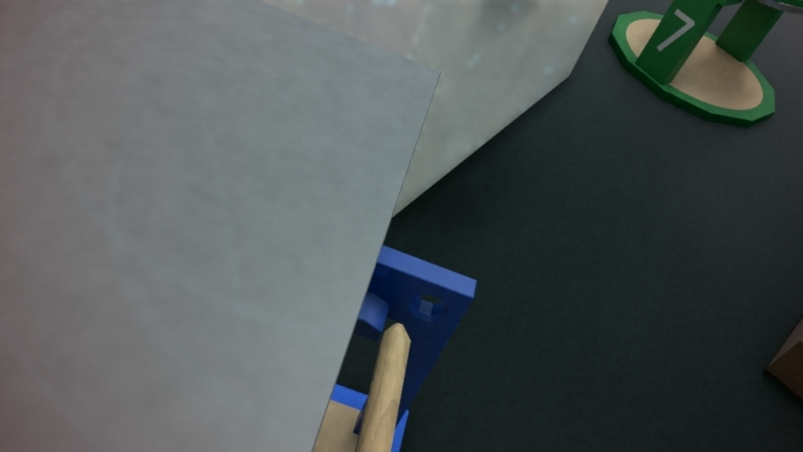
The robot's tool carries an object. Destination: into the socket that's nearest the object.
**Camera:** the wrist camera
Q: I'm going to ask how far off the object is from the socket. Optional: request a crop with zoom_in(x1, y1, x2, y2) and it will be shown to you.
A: zoom_in(330, 250, 520, 440)
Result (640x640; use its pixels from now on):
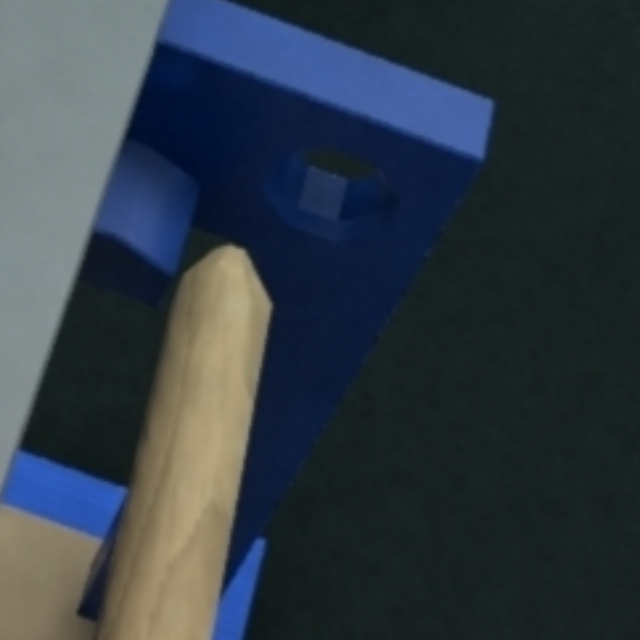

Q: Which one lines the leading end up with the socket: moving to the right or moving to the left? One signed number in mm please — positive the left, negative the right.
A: -7.3

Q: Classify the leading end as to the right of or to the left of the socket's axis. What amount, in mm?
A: Left, 7.3 mm

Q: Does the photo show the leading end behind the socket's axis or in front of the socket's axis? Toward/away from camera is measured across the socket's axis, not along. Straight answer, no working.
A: In front

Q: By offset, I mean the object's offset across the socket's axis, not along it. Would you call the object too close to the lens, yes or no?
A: Yes

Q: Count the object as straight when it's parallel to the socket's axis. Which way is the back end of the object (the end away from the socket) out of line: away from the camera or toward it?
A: Toward it
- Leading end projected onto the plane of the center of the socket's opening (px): [259, 158]
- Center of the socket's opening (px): [331, 194]
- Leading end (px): [230, 259]

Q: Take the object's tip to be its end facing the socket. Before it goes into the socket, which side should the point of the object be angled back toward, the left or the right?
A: It should be angled back toward the right.
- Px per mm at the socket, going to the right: 10.9
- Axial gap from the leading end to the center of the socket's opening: 12.1 mm
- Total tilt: 12.6°
